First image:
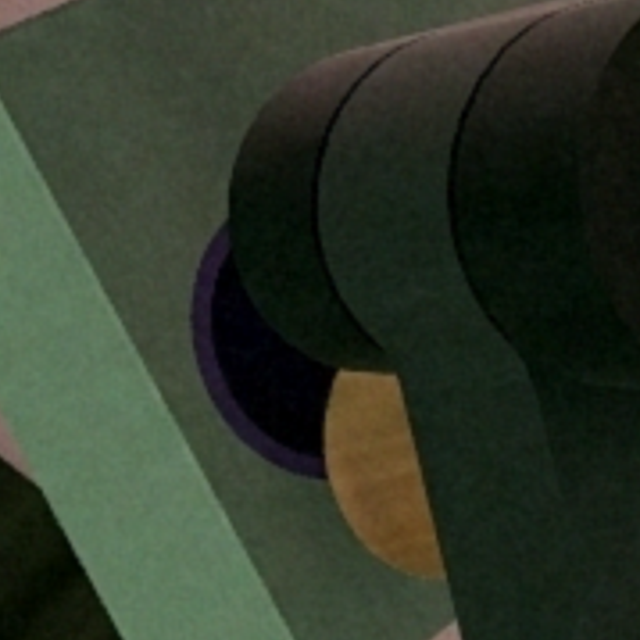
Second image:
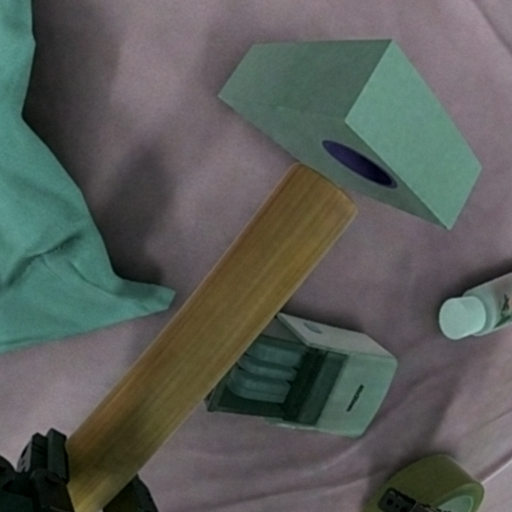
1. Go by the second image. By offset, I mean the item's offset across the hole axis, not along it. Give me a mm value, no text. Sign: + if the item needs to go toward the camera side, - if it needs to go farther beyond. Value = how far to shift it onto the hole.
-14.2

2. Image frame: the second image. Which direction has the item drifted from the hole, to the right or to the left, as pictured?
It has drifted to the left.

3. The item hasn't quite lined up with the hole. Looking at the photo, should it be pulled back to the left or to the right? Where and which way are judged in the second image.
It should be pulled back to the right.

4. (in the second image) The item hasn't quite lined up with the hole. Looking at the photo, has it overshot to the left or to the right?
It has overshot to the left.

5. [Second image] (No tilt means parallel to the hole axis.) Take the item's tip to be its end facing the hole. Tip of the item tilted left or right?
Right

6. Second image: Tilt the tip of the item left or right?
Left

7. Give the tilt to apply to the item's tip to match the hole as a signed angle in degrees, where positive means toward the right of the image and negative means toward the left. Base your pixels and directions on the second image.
-6°
